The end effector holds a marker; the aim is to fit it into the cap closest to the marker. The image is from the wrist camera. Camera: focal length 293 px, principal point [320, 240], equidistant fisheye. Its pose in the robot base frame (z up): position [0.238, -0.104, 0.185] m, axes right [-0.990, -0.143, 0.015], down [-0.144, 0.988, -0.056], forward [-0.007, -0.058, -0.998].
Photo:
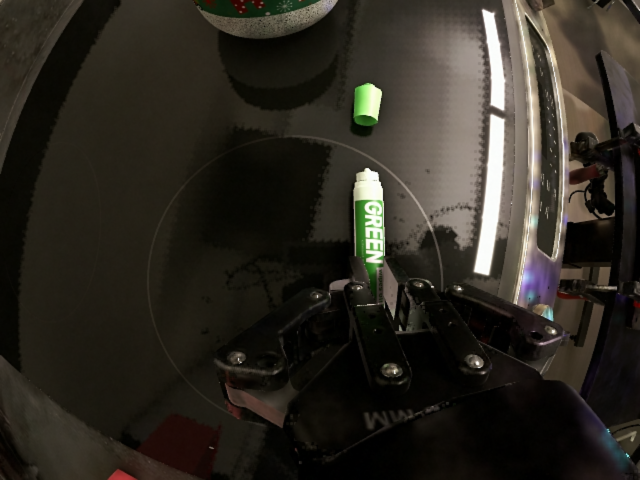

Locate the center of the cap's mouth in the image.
[365, 120]
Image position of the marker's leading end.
[367, 168]
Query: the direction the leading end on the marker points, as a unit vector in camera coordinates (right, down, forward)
[-0.02, -1.00, 0.02]
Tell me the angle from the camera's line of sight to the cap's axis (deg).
62.4
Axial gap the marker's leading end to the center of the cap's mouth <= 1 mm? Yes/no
No
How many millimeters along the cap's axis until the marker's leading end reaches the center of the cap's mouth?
34.6 mm
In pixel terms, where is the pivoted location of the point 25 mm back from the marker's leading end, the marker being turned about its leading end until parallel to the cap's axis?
[362, 207]
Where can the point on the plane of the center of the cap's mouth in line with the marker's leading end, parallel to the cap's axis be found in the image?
[372, 119]
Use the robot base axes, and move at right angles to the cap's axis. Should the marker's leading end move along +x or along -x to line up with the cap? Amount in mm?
4.0 mm +x
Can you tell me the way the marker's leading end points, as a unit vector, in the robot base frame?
[0.16, -0.99, 0.04]
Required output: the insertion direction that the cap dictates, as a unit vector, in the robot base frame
[0.00, -1.00, 0.00]
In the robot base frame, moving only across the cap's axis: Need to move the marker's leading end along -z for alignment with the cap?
Yes
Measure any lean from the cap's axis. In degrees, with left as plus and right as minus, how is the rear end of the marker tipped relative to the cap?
-9.0°
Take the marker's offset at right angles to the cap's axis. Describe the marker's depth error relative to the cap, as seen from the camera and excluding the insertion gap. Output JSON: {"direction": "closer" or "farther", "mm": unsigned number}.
{"direction": "closer", "mm": 3.3}
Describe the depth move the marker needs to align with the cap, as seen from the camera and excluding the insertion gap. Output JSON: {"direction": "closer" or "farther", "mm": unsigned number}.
{"direction": "farther", "mm": 3.3}
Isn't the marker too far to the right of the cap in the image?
Yes
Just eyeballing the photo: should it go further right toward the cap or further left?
It should go further left.
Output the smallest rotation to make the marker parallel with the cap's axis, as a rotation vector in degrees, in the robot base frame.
[2, 0, -9]
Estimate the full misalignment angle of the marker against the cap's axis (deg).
9.6
